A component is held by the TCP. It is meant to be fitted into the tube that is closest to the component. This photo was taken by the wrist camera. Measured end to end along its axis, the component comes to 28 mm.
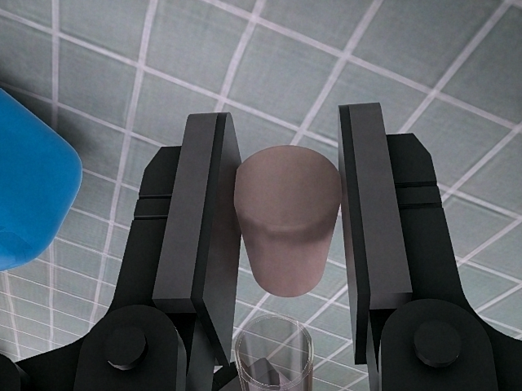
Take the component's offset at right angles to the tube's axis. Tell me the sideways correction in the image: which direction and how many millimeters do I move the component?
Left, 4.3 mm

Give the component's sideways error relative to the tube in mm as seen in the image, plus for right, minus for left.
+4.3 mm

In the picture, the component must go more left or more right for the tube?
More left

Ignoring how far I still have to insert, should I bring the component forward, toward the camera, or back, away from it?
I should bring it forward.
